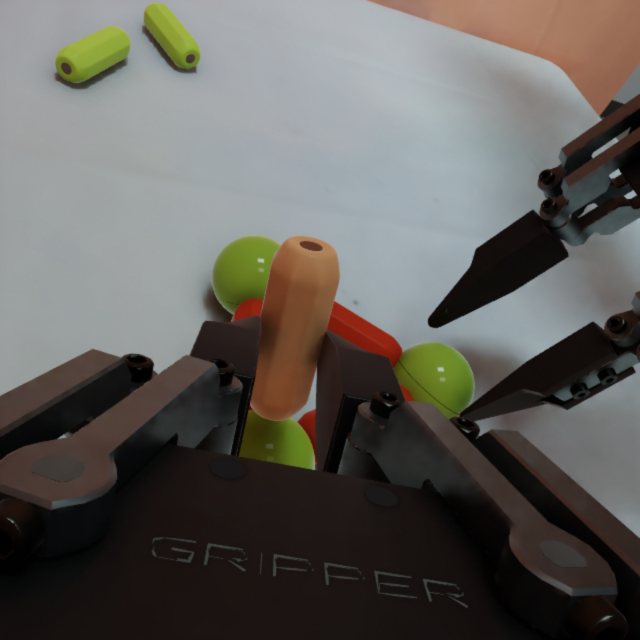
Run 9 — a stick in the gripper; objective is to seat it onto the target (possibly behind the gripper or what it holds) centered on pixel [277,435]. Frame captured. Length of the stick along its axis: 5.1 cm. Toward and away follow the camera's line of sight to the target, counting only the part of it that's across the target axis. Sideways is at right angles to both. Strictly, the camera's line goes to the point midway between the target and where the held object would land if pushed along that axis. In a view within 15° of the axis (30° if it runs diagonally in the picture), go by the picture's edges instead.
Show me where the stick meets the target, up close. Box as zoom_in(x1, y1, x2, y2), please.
zoom_in(130, 190, 430, 490)
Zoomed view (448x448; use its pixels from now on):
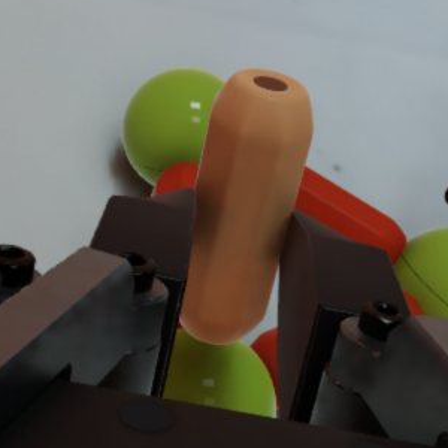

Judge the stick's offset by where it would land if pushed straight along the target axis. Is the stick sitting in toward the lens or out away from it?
in

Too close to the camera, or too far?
Too close.

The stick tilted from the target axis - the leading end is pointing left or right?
right

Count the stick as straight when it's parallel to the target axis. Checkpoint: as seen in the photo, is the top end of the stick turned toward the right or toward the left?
left

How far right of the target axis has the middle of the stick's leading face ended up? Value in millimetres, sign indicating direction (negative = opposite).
-5.2

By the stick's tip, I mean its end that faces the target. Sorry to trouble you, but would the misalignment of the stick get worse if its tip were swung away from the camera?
No

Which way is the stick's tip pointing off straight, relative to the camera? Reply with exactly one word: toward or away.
toward
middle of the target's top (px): [220, 366]
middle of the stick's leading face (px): [213, 325]
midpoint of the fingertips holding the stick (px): [238, 212]
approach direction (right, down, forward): [-0.35, 0.64, 0.69]
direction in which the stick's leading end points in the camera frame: [-0.22, 0.87, 0.44]
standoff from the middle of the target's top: 13.7 mm
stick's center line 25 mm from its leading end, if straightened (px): [256, 247]
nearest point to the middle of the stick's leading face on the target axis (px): [241, 330]
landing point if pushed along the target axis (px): [193, 362]
